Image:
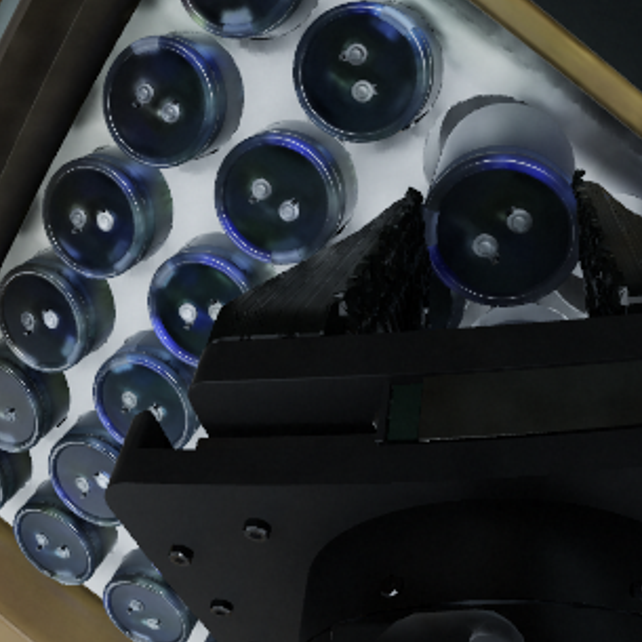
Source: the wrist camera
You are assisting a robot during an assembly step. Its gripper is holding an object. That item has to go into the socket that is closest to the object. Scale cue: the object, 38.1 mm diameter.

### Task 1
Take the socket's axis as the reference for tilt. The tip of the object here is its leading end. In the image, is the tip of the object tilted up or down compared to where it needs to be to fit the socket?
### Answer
up

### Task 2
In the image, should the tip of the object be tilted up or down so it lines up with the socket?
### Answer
down

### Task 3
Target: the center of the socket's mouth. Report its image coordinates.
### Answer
(490, 162)

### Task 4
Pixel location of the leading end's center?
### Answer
(507, 166)

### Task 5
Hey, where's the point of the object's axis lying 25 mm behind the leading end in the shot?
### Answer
(505, 197)

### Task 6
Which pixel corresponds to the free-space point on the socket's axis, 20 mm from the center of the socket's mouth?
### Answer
(486, 176)

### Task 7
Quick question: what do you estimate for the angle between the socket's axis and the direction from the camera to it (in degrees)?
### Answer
12

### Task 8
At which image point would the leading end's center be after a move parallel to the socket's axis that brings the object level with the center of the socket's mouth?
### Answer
(508, 164)

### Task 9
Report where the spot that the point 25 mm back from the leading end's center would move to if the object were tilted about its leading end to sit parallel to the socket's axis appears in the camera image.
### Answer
(503, 186)
